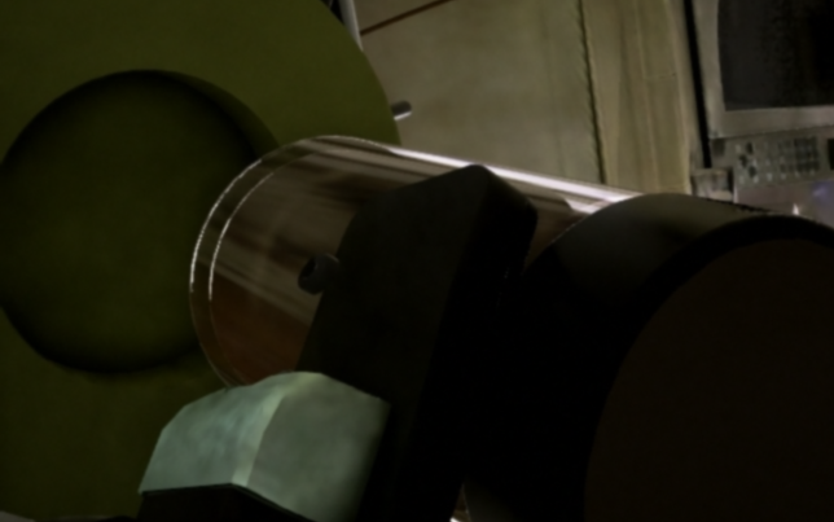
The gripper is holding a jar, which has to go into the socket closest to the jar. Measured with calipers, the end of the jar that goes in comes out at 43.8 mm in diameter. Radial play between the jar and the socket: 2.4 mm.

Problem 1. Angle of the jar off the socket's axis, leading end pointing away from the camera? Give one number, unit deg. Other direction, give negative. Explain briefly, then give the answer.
If it were straight, the jar would be seen about 30° from end-on
It's seen about 28° from end-on
Its rear end leans 30 - 28 = 2° nearer to the camera, so its leading end points further from the camera
Final answer: 2
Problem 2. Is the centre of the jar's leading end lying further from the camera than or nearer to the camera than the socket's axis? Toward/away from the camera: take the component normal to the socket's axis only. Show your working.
Leading end at (321, 276), socket at (154, 231)
Gap along the axis ≈ 13.0 mm
Pushed straight in, it lands at (283, 264)
Its miss has a component of 132.6 px further from the camera
Scale that way ≈ 5.91 px/mm
Offset = 132.6 / 5.91 = 22.4 mm
Final answer: Further
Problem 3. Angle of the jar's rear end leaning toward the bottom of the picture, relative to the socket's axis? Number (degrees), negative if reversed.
3
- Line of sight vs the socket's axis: 22 deg
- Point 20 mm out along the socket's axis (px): (207, 248)
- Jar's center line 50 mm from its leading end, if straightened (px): (519, 336)
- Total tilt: 3 deg
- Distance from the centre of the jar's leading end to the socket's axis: 22.5 mm
